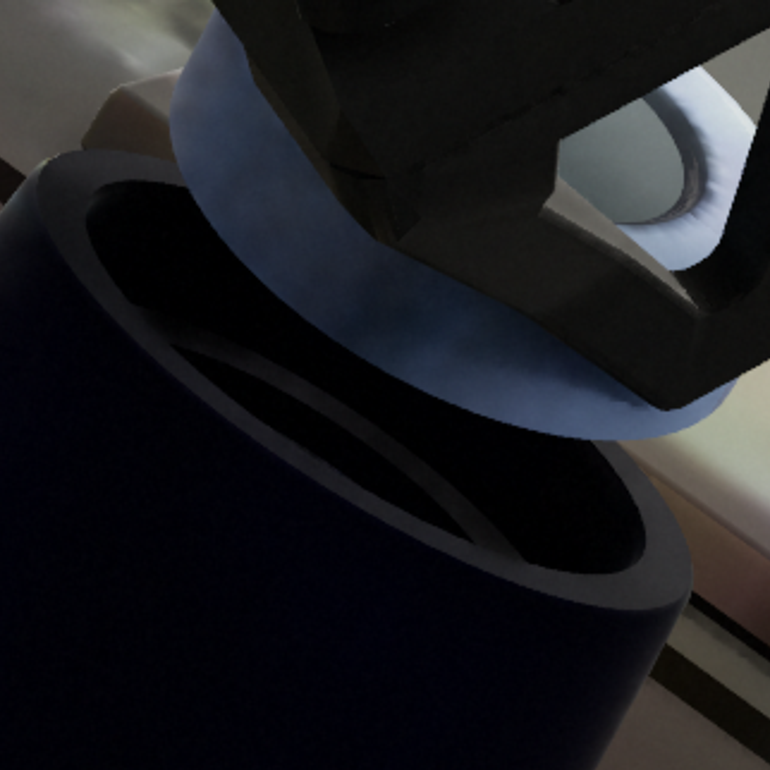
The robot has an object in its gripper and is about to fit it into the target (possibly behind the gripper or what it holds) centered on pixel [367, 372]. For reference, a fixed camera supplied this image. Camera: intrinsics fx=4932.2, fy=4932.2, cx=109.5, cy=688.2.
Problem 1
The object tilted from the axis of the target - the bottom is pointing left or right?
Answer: right

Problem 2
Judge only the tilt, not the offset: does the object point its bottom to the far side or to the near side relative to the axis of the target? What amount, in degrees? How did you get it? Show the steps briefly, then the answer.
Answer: If it were straight, the object would be seen about 75° from end-on
It's seen about 61° from end-on
Its rear end leans 75 - 61 = 14° to the near side, so its bottom points to the far side
=> far side, 14 degrees

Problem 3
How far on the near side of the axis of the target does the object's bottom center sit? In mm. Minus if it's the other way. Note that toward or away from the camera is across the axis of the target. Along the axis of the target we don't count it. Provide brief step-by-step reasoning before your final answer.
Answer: Bottom at (458, 227), target at (367, 372)
Gap along the axis ≈ 15.8 mm
Pushed straight in, it lands at (370, 362)
Its miss has a component of 9.8 px to the far side
Scale that way ≈ 3.03 px/mm
Offset = 9.8 / 3.03 = 3.2 mm
=> -3.2

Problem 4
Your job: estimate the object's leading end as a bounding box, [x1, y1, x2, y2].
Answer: [169, 29, 740, 440]

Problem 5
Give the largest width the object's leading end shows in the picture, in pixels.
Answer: 633 px

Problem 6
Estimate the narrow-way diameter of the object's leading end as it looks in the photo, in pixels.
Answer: 307 px

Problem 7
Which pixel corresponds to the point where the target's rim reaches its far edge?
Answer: (416, 297)

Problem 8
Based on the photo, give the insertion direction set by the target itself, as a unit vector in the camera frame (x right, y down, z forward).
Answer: [-0.51, 0.78, 0.37]

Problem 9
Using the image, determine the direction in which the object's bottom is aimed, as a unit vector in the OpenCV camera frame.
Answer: [-0.40, 0.71, 0.58]
